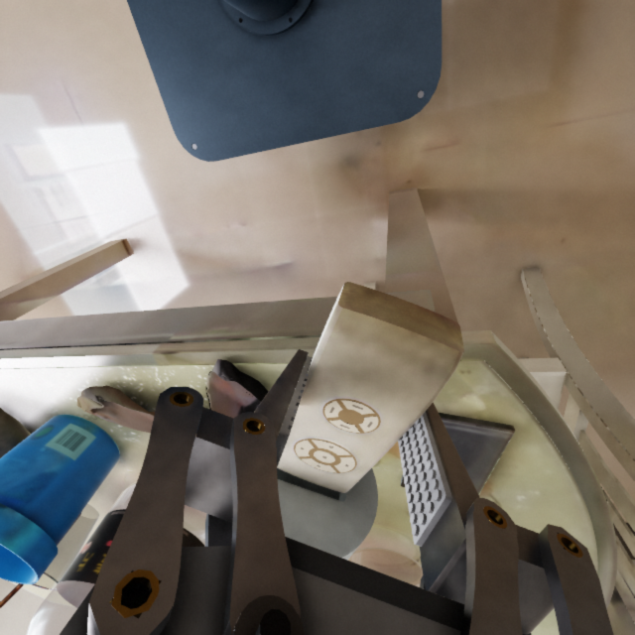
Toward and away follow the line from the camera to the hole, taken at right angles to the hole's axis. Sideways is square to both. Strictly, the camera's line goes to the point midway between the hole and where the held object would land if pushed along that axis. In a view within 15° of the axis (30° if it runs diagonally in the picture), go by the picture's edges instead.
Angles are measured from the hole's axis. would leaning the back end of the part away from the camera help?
yes
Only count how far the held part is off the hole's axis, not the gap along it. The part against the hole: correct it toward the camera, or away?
toward the camera
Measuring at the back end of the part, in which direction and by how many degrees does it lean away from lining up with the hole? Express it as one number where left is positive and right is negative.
-3°
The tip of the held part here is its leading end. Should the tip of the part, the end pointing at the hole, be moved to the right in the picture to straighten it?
Yes
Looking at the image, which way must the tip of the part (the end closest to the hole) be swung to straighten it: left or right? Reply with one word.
right
